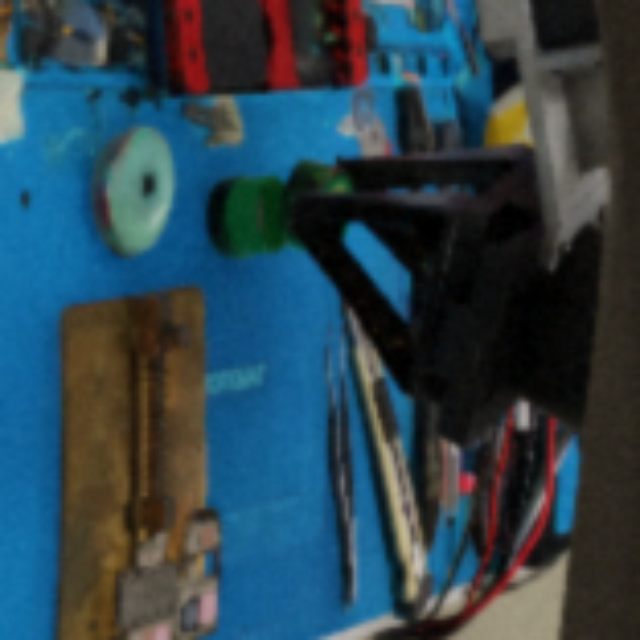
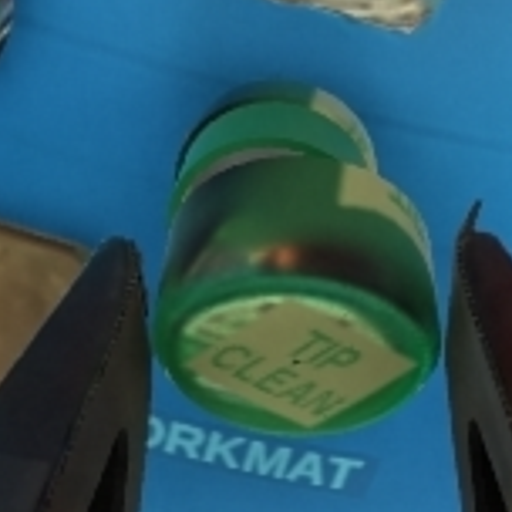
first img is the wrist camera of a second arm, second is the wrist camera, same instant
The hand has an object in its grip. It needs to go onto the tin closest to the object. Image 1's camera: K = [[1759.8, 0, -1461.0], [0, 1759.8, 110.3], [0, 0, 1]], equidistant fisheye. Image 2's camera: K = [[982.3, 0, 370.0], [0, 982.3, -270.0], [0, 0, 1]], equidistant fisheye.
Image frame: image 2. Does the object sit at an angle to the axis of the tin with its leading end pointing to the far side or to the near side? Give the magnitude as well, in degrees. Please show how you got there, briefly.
Leading end at (298, 255)
10 mm back along its center line: (297, 315)
If it were straight, that would be at (296, 296)
The difference has a component of 20.8 px to the far side
At about 7.74 px/mm, that's 20.8 / 7.74 = 2.7 mm
Its back end leans asin(2.7 / 10) = 16° that way, so its leading end points to the near side
Answer: Near side, 16°
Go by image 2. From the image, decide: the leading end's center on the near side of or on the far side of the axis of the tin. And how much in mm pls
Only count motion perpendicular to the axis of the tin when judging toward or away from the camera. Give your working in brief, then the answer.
Image 2: leading end at (298, 255), tin at (271, 232)
Image 1: leading end at (299, 203), tin at (273, 214)
Let g be the gap along the axis, d the offset away from image 2's camera, and s the offset to the right in image 2
s ≈ 3.5 mm
In image 2 it looks 2.3 mm out along the axis: 0.44 g + 0.9 d - 0.03 s = 2.3
In image 1 it looks 10.1 mm out along the axis: 0.83 g + 0.09 d + 0.55 s = 10.1
Solving: g = 10.1 mm, d = -2.3 mm
Answer: Near side, 2.3 mm
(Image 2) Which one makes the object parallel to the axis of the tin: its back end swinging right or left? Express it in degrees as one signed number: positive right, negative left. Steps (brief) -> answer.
Leading end at (298, 255)
10 mm back along its center line: (297, 315)
If it were straight, that would be at (296, 296)
The difference has a component of 2.5 px right
At about 9.51 px/mm, that's 2.5 / 9.51 = 0.3 mm
Its back end leans asin(0.3 / 10) = 2° that way, so its leading end points left
Answer: -2
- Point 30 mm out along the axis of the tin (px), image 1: (338, 208)
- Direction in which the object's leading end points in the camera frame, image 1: [-0.07, -0.16, 0.98]
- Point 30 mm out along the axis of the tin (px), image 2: (255, 360)
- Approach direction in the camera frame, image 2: [-0.04, 0.06, 1.00]
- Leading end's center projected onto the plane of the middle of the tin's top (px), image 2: (300, 219)
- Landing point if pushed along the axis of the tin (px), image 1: (277, 205)
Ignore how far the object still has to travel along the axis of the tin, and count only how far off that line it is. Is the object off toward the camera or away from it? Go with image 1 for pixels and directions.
away
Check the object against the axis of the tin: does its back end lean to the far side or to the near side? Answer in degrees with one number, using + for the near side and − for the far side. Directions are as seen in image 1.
-4
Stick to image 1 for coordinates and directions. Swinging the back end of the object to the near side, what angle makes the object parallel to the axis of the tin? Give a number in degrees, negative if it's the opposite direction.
4
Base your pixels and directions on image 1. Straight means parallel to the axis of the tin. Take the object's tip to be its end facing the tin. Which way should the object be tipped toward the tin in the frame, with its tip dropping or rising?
dropping
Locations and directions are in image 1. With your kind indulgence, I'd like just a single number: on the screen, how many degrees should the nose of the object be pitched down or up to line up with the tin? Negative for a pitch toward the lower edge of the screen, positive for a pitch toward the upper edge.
-15°
